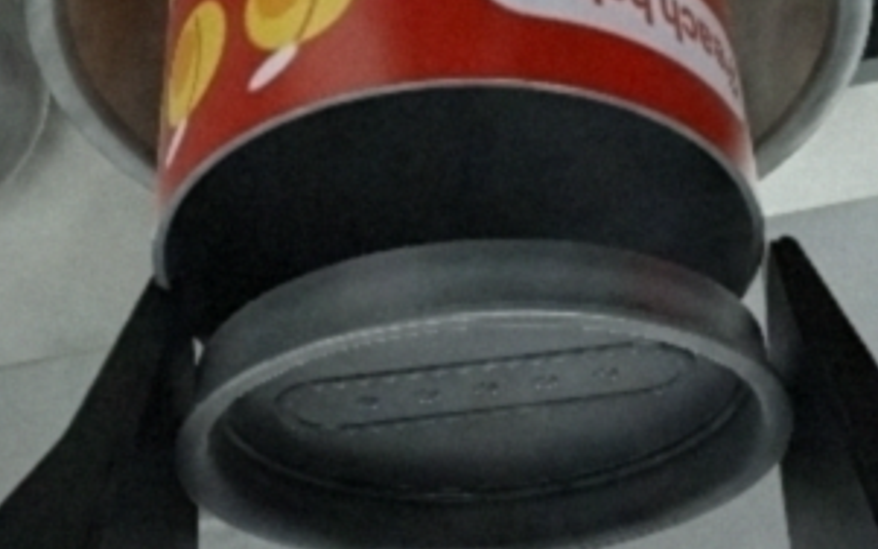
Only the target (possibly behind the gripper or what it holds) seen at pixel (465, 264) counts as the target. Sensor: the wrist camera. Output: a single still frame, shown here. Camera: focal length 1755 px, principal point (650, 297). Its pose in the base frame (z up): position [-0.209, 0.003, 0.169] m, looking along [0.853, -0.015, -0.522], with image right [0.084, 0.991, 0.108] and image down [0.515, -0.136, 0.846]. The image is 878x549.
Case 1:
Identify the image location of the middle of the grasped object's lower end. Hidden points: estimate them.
(485, 375)

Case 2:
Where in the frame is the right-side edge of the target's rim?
(753, 246)

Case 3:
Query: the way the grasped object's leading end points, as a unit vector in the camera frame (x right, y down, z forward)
[-0.10, -0.88, 0.47]

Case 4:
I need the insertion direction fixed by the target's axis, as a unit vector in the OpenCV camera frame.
[-0.11, -0.85, 0.52]

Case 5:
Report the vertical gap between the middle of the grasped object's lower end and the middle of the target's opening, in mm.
9.0 mm

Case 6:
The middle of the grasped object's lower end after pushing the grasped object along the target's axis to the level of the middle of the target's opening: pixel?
(480, 304)

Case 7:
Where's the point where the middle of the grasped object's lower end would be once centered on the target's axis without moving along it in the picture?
(470, 337)

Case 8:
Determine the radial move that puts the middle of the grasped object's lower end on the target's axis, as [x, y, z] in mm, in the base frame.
[-8.4, -0.2, 0.0]

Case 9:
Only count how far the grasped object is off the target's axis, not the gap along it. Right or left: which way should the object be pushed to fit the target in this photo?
It should be pushed to the left.

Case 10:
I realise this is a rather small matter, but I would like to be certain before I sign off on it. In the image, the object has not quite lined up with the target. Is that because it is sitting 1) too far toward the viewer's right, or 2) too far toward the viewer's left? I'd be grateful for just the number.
1

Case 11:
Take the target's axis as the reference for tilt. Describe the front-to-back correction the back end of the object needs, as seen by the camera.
Leaning toward the camera

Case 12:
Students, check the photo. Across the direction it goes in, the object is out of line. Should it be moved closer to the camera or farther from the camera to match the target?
Closer

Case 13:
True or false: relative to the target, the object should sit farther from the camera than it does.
False

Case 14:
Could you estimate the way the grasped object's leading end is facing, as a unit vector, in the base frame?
[-0.06, 0.02, -1.00]
